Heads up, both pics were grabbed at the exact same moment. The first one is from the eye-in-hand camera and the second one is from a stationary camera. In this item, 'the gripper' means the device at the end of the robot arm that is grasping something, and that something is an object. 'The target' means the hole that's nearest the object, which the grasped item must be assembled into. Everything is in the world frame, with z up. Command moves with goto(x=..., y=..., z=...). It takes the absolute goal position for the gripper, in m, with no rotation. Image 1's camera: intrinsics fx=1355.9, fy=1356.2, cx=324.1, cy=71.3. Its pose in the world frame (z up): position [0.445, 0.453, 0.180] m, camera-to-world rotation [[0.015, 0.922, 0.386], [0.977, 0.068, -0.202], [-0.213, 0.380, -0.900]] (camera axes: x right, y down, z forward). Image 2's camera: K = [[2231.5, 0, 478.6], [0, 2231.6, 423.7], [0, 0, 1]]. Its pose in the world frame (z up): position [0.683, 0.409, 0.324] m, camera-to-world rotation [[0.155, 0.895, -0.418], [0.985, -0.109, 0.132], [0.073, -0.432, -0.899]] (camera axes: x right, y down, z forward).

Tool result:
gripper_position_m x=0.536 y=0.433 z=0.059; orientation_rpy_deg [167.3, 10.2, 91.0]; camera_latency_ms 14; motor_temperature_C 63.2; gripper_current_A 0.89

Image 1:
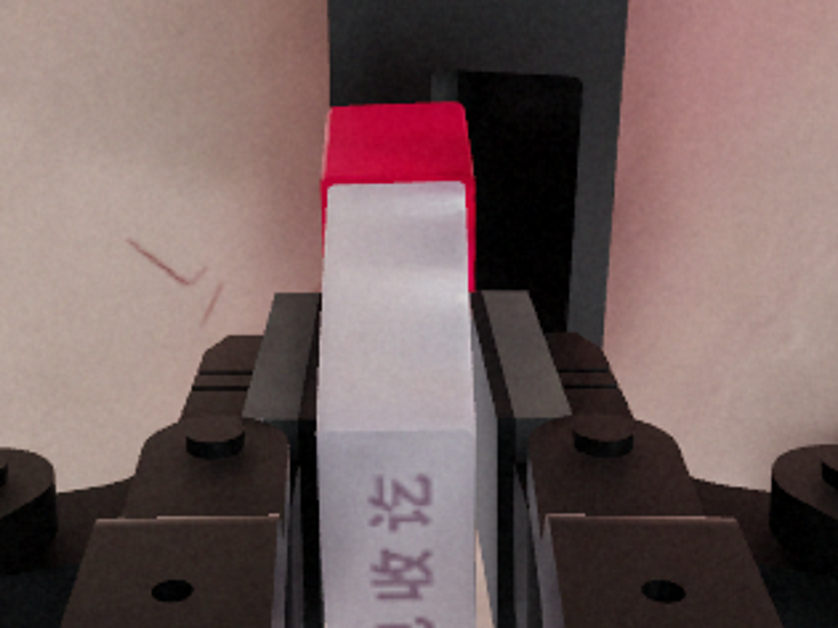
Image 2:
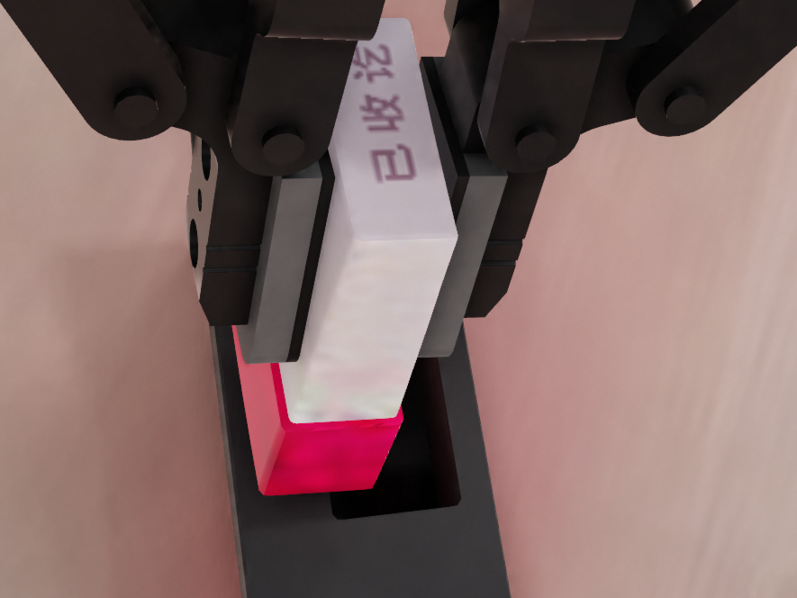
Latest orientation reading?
[167.3, 10.2, 91.0]
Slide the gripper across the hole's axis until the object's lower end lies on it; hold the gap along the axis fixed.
goto(x=0.536, y=0.446, z=0.059)
